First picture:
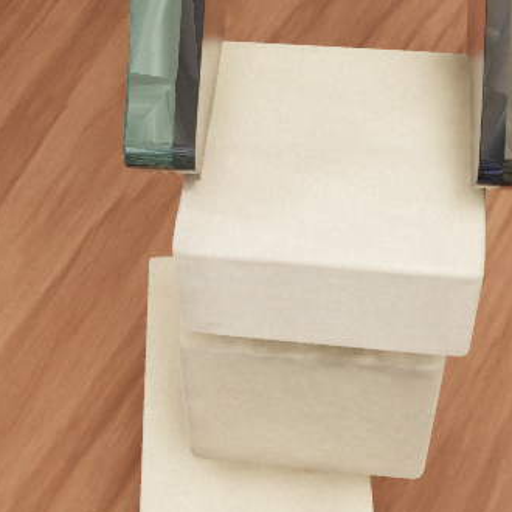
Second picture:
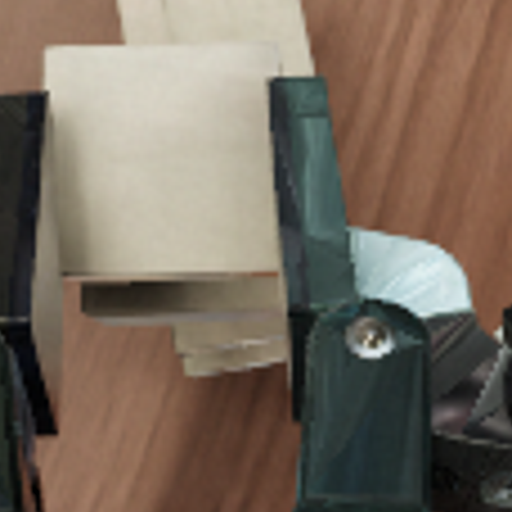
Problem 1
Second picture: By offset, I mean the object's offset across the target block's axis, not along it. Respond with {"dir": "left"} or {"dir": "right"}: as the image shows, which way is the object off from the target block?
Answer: {"dir": "left"}

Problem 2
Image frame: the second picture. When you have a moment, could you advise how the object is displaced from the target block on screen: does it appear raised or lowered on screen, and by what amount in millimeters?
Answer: Raised, 3.3 mm

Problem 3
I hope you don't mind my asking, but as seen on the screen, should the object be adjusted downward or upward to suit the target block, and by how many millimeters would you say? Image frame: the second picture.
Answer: Downward, 3.3 mm

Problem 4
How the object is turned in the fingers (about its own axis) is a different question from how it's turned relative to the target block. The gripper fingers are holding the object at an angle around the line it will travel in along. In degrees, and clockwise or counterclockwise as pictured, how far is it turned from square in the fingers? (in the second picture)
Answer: 2 degrees, clockwise

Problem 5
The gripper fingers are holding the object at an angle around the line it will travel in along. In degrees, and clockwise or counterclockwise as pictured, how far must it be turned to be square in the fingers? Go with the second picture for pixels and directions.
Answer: 2 degrees, counterclockwise
